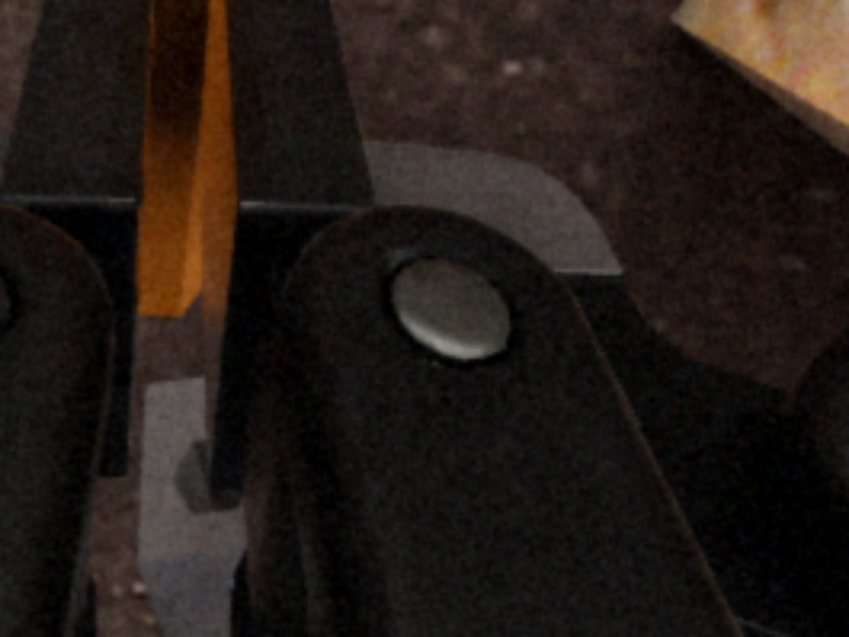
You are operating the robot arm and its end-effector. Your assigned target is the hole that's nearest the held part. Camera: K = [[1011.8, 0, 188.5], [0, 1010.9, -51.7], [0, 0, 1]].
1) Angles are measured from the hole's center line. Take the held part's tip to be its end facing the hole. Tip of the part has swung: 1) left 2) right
1

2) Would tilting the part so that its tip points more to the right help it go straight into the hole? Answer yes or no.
yes

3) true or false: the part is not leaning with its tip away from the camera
false

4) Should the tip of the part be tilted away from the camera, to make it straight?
No

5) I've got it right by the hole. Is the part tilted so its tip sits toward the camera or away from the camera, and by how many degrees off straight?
Tip away from the camera, 4°

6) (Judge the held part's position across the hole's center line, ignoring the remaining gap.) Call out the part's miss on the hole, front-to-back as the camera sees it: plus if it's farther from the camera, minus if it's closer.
-2.5 mm
